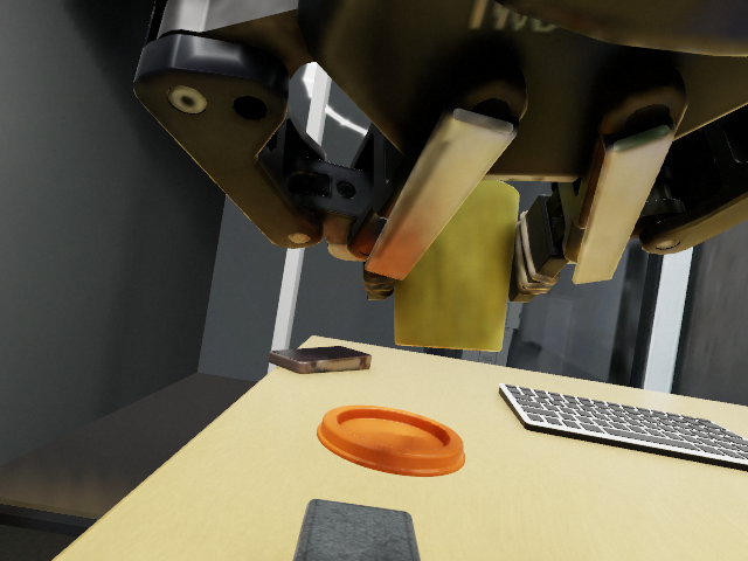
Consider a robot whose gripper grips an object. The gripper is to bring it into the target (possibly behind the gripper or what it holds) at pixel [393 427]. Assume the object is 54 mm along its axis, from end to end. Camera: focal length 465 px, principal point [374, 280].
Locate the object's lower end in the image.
[447, 348]
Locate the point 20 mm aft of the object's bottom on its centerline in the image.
[449, 290]
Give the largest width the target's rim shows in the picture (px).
113
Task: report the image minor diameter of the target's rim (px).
34
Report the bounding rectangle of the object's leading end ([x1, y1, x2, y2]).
[394, 344, 501, 351]
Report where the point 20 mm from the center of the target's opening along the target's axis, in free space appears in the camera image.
[402, 370]
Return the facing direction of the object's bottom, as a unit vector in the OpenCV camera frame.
[-0.07, 0.99, -0.14]
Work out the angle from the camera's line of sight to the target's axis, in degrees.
72.9
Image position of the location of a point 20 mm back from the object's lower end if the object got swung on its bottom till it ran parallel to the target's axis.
[456, 290]
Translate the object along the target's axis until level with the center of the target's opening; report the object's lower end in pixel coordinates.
[432, 435]
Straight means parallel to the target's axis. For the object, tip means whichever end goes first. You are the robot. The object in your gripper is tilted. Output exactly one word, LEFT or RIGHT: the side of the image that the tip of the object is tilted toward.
RIGHT
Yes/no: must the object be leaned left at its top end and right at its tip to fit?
no
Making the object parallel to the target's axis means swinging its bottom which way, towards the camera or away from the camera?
Away
